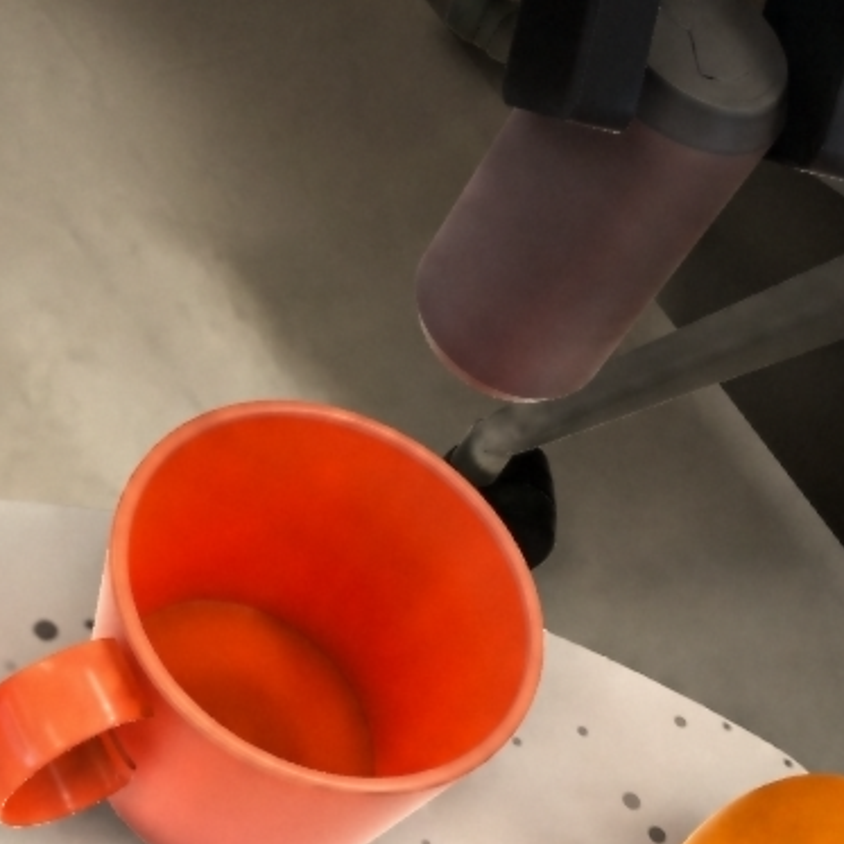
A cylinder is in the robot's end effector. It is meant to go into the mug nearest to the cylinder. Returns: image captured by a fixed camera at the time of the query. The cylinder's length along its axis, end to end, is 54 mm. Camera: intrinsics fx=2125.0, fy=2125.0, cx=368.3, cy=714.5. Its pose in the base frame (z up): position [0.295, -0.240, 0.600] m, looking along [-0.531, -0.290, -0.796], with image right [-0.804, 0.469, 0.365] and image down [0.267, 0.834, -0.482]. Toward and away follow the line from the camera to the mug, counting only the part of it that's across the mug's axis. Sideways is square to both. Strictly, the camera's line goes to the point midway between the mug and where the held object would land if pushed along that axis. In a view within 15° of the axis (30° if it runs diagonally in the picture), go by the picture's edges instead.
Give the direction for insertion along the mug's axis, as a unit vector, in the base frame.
[0.00, 0.00, -1.00]

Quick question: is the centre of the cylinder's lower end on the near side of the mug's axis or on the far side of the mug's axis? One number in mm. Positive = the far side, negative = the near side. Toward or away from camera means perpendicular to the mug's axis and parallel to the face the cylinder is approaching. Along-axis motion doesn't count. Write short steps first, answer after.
Bottom at [497, 332], mug at [334, 589]
Gap along the axis ≈ 12.2 mm
Pushed straight in, it lands at [461, 387]
Its miss has a component of 237.5 px to the far side
Scale that way ≈ 5.59 px/mm
Offset = 237.5 / 5.59 = 42.5 mm
Final answer: 42.5

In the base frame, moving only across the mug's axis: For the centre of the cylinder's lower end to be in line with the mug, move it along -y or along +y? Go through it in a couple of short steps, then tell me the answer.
Move right ≈ 0.8 mm, along [-0.55, 0.84, 0.00]
Move to the far side ≈ -42.5 mm, along [-0.84, -0.55, 0.00]
y: 0.8 × 0.84 + -42.5 × -0.55 = 24.0 mm
Final answer: +y

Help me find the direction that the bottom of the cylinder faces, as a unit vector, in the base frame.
[0.01, -0.01, -1.00]

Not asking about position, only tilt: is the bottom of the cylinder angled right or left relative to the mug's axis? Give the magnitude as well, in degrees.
left, 1°

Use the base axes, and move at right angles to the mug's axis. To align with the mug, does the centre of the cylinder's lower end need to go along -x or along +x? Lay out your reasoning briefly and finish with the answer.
Move right ≈ 0.8 mm, along [-0.55, 0.84, 0.00]
Move to the far side ≈ -42.5 mm, along [-0.84, -0.55, 0.00]
x: 0.8 × -0.55 + -42.5 × -0.84 = 35.3 mm
Final answer: +x
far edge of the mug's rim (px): [420, 459]
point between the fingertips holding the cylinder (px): [669, 145]
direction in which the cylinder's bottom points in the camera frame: [-0.38, 0.48, 0.79]
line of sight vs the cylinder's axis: 48°
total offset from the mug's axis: 42.5 mm
